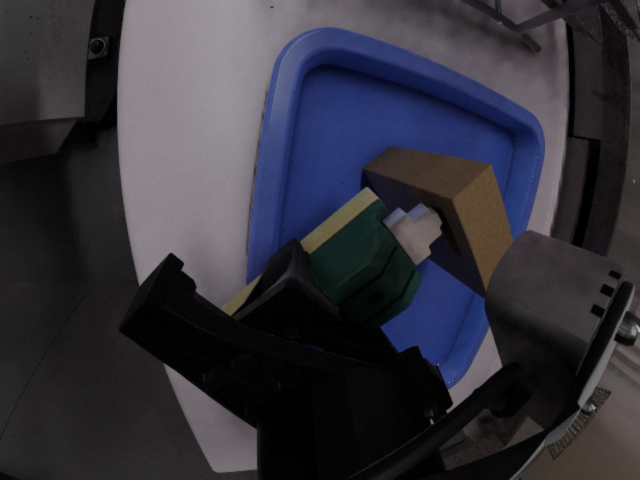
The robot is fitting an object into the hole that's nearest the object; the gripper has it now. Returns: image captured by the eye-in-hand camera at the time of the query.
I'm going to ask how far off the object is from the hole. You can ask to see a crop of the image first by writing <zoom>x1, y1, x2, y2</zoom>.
<zoom>310, 130, 530, 350</zoom>
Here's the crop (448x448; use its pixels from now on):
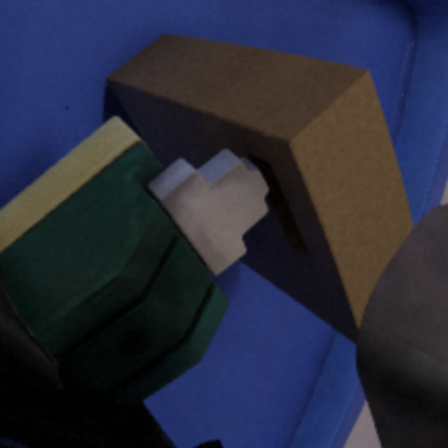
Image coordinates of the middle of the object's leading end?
(257, 172)
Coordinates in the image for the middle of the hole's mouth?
(281, 207)
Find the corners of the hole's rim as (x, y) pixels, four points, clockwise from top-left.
(247, 152), (269, 161), (310, 258), (290, 245)
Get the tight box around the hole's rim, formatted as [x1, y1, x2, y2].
[247, 152, 310, 258]
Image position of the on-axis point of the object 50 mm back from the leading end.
(101, 298)
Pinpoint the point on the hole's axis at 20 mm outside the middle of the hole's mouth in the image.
(226, 255)
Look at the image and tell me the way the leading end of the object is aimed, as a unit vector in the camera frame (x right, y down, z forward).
[0.76, -0.62, -0.17]
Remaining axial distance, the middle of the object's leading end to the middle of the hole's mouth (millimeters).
2.8 mm
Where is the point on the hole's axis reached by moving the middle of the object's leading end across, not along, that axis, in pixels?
(273, 213)
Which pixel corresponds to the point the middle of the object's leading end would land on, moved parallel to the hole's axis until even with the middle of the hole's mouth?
(264, 165)
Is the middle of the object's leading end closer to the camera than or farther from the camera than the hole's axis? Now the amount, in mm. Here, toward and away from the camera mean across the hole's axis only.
closer, 10.5 mm
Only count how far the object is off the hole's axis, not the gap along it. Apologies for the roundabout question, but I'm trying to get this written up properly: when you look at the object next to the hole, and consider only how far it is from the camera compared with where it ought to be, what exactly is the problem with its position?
It's too close to the camera
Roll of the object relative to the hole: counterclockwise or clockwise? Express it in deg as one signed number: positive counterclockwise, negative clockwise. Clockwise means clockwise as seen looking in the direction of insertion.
-7
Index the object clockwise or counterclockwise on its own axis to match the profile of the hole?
counterclockwise
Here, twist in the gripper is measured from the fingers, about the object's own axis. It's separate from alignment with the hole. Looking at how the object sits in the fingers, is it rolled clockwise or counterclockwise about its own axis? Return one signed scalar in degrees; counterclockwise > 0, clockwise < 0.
-5
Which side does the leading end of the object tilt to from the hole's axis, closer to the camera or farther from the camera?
closer
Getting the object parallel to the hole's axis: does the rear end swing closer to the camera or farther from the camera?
closer
